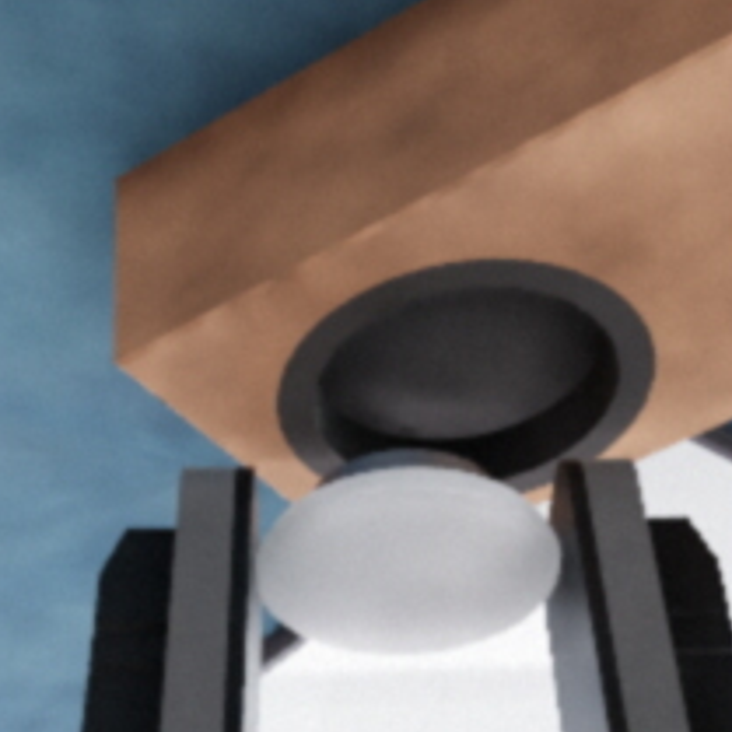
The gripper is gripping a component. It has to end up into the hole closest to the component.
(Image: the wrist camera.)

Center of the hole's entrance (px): (467,394)
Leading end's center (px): (404,506)
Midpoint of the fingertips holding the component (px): (408,571)
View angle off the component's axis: 55°
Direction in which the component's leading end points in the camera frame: [-0.06, -0.78, 0.62]
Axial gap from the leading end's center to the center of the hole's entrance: 13.8 mm
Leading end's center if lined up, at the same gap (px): (487,500)
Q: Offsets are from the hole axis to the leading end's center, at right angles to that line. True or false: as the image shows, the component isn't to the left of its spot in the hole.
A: False
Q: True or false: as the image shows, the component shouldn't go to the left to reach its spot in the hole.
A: True
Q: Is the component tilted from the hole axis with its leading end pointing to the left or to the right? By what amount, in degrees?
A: Right, 4°
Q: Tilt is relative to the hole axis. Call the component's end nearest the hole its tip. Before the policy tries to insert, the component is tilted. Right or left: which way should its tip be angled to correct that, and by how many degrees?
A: Left, 4 degrees
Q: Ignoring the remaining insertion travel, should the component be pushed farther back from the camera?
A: Yes.
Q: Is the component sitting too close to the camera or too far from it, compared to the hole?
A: Too close
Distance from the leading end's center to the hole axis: 8.3 mm
